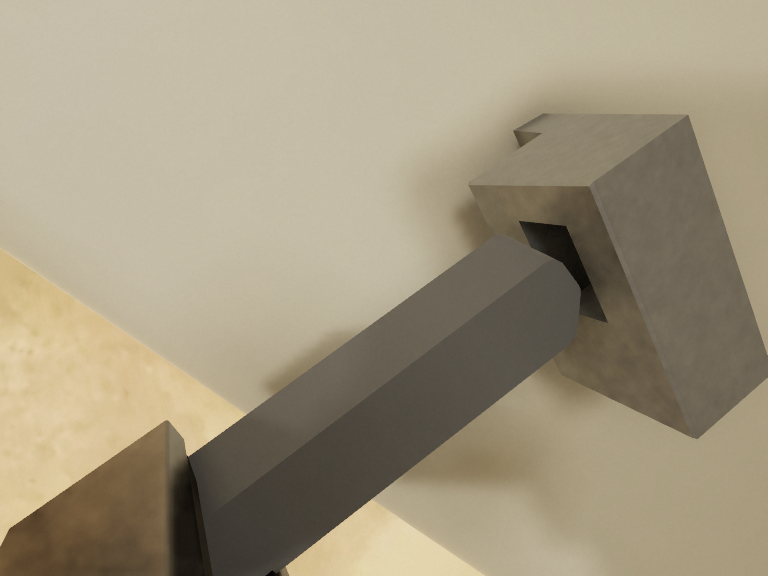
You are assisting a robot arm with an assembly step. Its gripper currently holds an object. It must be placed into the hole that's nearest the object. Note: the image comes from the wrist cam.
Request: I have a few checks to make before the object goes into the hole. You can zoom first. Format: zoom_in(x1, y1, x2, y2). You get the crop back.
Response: zoom_in(130, 40, 600, 510)
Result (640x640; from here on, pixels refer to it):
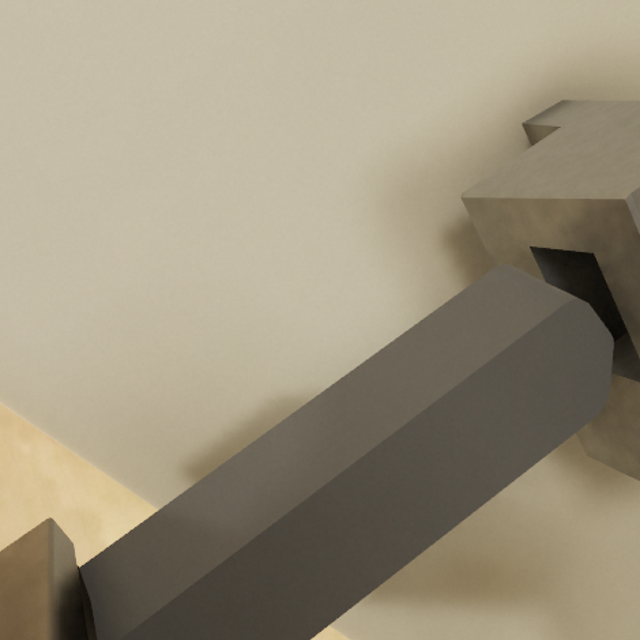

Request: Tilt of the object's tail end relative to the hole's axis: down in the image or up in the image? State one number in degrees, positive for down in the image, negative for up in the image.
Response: 0

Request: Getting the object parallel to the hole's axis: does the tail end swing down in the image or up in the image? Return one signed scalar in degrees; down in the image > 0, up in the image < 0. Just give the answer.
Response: 0

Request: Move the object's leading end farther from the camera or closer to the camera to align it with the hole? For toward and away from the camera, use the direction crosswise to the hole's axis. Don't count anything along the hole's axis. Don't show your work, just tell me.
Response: Farther

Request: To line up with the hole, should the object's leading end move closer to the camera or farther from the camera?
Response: Farther

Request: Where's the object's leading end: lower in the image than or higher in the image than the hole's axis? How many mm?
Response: Higher, 0.4 mm

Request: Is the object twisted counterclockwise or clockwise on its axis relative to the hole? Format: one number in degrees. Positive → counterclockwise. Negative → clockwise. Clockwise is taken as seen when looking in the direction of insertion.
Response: -16

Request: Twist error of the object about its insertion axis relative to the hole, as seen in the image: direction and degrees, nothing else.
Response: clockwise 16°

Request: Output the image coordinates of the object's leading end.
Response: (576, 319)

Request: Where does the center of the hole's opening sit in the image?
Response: (588, 314)

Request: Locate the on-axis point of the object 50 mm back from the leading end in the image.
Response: (228, 580)

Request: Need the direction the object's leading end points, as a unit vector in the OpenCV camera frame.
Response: [0.80, -0.56, 0.22]

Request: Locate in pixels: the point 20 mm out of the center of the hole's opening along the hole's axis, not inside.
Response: (462, 407)

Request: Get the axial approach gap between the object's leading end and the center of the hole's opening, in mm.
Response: 2.6 mm

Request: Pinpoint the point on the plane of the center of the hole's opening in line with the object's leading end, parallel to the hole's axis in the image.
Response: (592, 307)

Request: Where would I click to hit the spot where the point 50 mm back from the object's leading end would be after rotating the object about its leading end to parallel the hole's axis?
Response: (226, 577)
